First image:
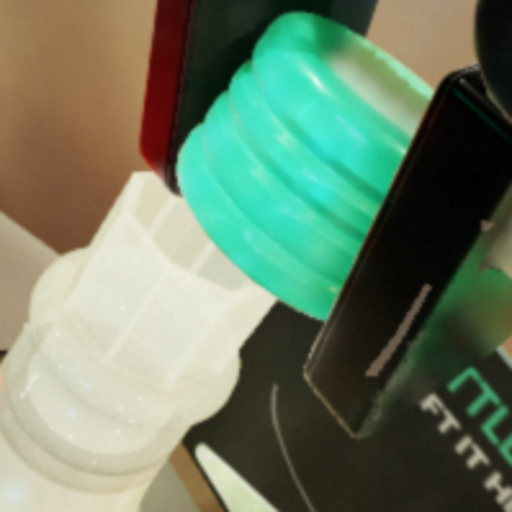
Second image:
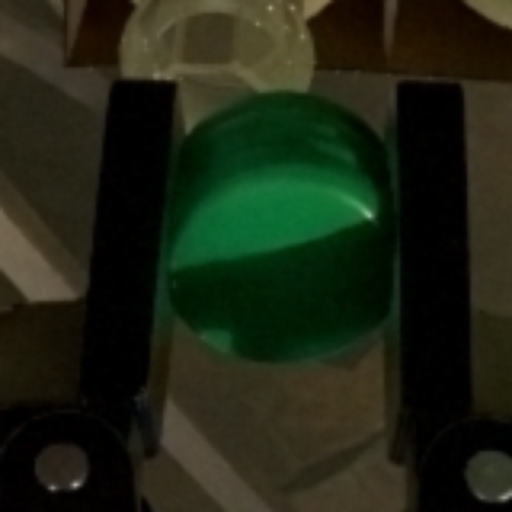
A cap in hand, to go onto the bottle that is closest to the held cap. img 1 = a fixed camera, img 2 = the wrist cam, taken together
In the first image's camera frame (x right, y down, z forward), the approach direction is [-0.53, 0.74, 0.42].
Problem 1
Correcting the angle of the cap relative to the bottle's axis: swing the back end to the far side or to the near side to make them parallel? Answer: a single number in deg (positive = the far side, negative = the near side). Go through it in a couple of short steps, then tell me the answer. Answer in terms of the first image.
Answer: Leading end at (287, 232)
10 mm back along its center line: (349, 155)
If it were straight, that would be at (344, 154)
The difference has a component of 3.3 px to the far side
At about 4.19 px/mm, that's 3.3 / 4.19 = 0.8 mm
Its back end leans asin(0.8 / 10) = 5° that way, so its leading end points to the near side
Answer: -5
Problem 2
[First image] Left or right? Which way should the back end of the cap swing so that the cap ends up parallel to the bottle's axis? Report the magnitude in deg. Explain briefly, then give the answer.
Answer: Leading end at (287, 232)
10 mm back along its center line: (349, 155)
If it were straight, that would be at (344, 154)
The difference has a component of 4.9 px right
At about 10.94 px/mm, that's 4.9 / 10.94 = 0.4 mm
Its back end leans asin(0.4 / 10) = 2° that way, so its leading end points left
Answer: 2 deg left
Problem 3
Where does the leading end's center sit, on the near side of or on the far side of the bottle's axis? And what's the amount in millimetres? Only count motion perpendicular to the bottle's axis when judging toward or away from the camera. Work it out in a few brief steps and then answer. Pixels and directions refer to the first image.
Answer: The first image: leading end at (287, 232), bottle at (208, 230)
The second image: leading end at (282, 186), bottle at (210, 131)
Let g be the gap along the axis, d the offset away from the first image's camera, and s the offset to the right in the first image
s ≈ 6.5 mm
In the first image it looks 4.0 mm out along the axis: 0.85 g + 0.53 d - 0.02 s = 4.0
In the second image it looks 5.6 mm out along the axis: 0.57 g - 0.67 d - 0.49 s = 5.6
Solving: g = 8.5 mm, d = -5.9 mm
Answer: 5.9 mm to the near side
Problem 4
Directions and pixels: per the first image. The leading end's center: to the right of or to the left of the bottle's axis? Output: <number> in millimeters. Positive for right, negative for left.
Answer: 6.5
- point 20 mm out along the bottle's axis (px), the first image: (308, 84)
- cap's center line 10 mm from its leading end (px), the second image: (282, 235)
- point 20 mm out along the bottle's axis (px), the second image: (201, 237)
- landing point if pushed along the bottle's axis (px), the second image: (282, 143)
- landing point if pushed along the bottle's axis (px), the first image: (242, 292)
